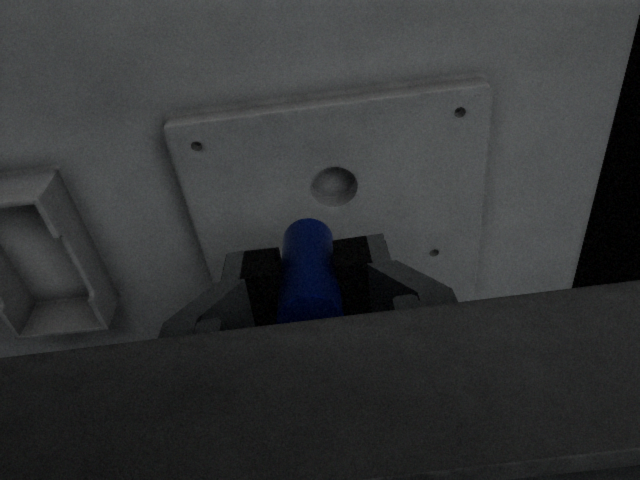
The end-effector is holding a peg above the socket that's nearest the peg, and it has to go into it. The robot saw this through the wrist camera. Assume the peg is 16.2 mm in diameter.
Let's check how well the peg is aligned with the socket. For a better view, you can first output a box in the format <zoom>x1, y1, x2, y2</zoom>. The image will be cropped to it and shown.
<zoom>120, 110, 460, 450</zoom>
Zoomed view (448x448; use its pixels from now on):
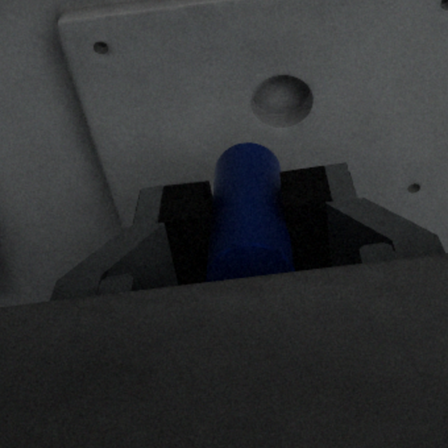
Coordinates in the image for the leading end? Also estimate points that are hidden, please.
[247, 172]
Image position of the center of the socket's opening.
[282, 102]
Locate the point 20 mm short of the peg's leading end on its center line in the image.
[249, 210]
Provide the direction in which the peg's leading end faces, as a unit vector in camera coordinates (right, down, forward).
[-0.03, -0.40, 0.91]
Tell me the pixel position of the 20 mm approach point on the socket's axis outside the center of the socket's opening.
[287, 145]
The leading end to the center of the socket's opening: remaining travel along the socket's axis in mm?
30.9 mm
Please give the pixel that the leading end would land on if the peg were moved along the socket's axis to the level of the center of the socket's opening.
[244, 103]
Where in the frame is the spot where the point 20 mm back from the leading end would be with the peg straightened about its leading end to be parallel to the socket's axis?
[250, 228]
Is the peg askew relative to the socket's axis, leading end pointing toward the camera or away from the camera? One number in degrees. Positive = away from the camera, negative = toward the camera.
14.6
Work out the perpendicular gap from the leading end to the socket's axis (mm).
10.5
